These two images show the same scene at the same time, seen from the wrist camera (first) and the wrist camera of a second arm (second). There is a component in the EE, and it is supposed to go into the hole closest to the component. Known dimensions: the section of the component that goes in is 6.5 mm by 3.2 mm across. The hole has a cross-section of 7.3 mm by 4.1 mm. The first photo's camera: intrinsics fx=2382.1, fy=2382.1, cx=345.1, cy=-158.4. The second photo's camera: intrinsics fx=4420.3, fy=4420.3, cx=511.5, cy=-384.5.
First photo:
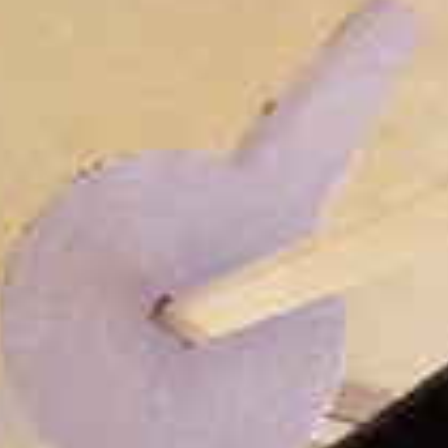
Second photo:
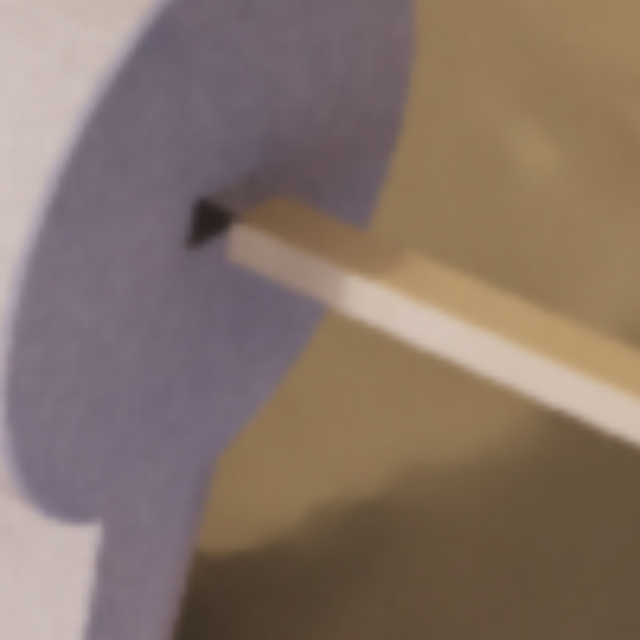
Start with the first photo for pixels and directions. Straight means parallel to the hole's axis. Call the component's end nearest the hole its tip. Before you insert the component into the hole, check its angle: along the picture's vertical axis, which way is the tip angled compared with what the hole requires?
Up
